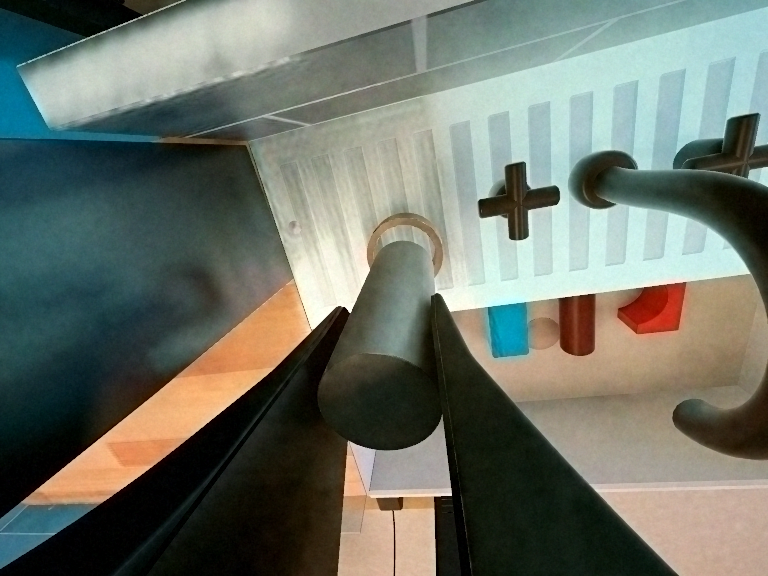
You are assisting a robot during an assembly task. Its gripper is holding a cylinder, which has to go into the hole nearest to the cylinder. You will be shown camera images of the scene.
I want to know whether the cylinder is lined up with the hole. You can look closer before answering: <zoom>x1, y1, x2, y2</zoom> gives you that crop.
<zoom>240, 150, 520, 430</zoom>
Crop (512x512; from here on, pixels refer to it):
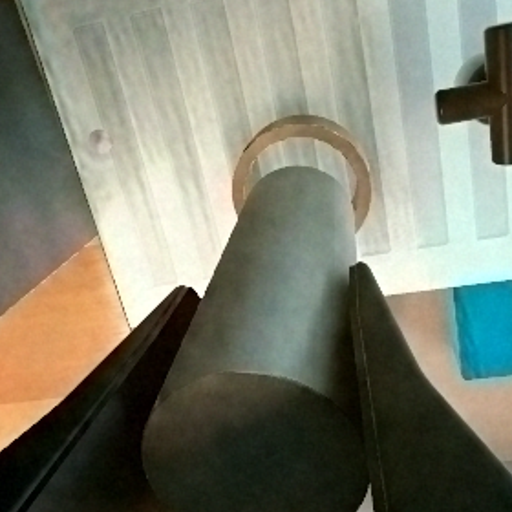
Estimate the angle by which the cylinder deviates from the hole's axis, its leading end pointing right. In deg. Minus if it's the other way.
0
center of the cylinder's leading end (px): (298, 218)
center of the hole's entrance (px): (300, 194)
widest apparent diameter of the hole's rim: 114 px
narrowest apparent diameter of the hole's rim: 108 px
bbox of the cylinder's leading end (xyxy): [243, 165, 354, 268]
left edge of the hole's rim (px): (244, 184)
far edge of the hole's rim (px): (291, 246)
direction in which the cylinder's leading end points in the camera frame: [0.12, -0.40, 0.91]
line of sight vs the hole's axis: 18 degrees
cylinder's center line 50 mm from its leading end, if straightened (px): (281, 310)
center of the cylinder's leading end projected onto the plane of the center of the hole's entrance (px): (301, 199)
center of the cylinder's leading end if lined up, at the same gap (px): (297, 213)
